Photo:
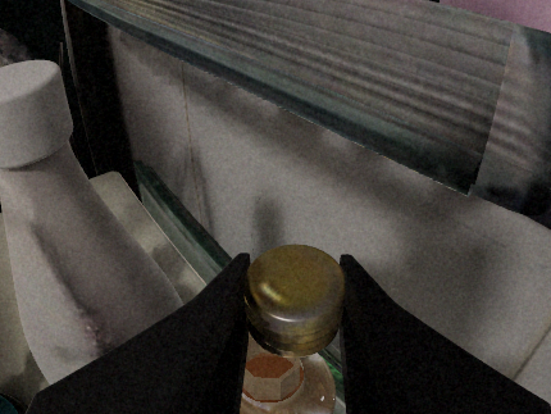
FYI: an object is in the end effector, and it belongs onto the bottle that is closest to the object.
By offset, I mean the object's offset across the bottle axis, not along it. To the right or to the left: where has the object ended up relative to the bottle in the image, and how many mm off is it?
To the right, 7.7 mm

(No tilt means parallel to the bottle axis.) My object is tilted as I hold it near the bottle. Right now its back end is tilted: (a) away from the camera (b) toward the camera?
b

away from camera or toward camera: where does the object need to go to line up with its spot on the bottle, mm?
toward camera, 2.4 mm

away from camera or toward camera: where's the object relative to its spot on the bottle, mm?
away from camera, 2.4 mm

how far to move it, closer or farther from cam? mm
closer, 2.4 mm
